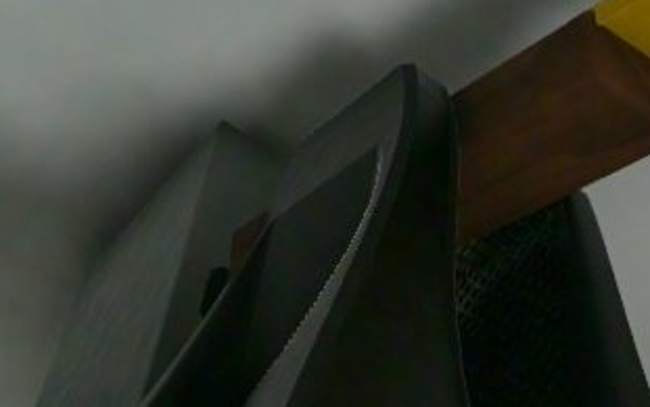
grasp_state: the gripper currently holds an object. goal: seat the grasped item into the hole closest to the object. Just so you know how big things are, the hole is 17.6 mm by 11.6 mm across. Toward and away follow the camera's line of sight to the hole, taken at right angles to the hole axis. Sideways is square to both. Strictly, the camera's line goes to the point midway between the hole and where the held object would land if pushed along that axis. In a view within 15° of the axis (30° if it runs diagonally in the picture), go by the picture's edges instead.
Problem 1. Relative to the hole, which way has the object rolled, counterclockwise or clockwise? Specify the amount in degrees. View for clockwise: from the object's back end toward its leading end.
12 degrees counterclockwise

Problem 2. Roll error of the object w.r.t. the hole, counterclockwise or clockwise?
counterclockwise

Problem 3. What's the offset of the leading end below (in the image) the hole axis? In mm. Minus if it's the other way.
-3

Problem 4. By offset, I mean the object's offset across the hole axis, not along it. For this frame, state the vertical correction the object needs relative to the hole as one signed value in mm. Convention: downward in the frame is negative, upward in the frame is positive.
-3 mm

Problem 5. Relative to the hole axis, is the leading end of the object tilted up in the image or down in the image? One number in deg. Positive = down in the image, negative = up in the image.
-9

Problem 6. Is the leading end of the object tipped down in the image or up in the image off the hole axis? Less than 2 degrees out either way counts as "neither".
up

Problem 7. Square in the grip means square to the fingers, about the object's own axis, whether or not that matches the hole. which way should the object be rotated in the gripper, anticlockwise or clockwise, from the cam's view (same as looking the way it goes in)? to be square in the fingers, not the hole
clockwise

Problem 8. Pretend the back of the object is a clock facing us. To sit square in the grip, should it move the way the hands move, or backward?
It should move the way the hands move, 10°.

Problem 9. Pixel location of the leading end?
x=269, y=278

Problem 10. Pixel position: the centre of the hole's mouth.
x=256, y=319

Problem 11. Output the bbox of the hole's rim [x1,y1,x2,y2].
[196, 260, 311, 378]

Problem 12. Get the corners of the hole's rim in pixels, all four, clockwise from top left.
x=213, y=260, x=311, y=317, x=300, y=378, x=196, y=321

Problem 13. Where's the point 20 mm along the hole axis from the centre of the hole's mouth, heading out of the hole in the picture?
x=338, y=247

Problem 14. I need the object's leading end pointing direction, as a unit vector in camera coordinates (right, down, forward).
[-0.59, 0.37, 0.71]

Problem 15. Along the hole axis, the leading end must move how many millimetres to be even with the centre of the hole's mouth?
7 mm

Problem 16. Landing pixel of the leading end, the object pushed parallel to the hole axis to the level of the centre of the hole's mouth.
x=244, y=300
